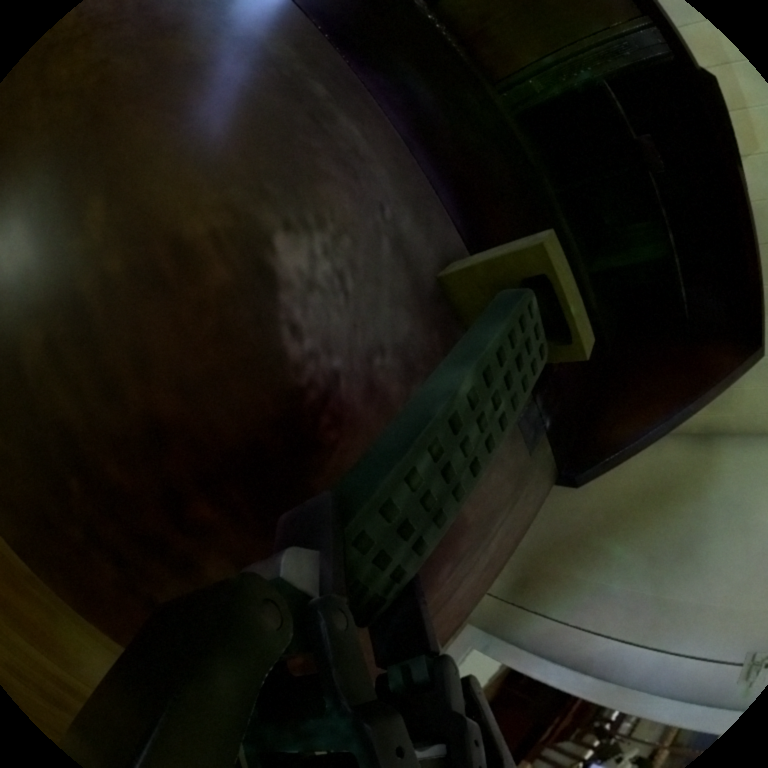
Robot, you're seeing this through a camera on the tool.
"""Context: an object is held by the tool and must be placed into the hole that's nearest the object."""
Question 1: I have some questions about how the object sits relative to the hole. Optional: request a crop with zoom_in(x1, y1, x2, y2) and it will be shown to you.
zoom_in(230, 230, 620, 620)
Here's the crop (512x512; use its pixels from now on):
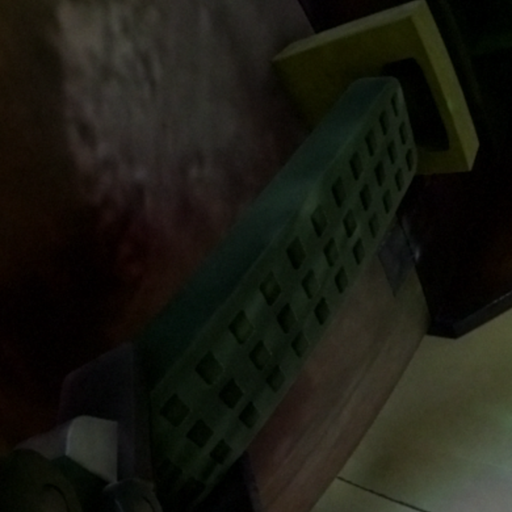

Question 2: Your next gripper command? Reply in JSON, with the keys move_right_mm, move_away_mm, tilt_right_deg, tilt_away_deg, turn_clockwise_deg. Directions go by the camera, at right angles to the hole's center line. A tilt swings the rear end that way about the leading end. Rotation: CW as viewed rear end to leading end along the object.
{"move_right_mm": 6.8, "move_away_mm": -1.7, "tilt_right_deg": 0, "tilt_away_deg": 0, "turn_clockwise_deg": -9}

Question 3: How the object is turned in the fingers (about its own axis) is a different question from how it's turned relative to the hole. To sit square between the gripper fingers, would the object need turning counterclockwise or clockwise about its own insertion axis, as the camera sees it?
Counterclockwise

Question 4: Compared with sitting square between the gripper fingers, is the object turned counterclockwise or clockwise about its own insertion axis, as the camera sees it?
Clockwise
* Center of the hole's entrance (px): (415, 108)
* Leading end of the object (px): (391, 119)
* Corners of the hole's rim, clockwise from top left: (374, 66), (416, 56), (452, 150), (413, 154)
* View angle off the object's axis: 39°
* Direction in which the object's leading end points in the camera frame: [0.61, -0.65, 0.46]
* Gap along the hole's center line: 13.5 mm
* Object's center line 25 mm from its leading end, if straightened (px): (370, 154)
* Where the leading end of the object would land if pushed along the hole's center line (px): (400, 103)
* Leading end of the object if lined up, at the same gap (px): (406, 125)
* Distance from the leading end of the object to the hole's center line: 7.0 mm
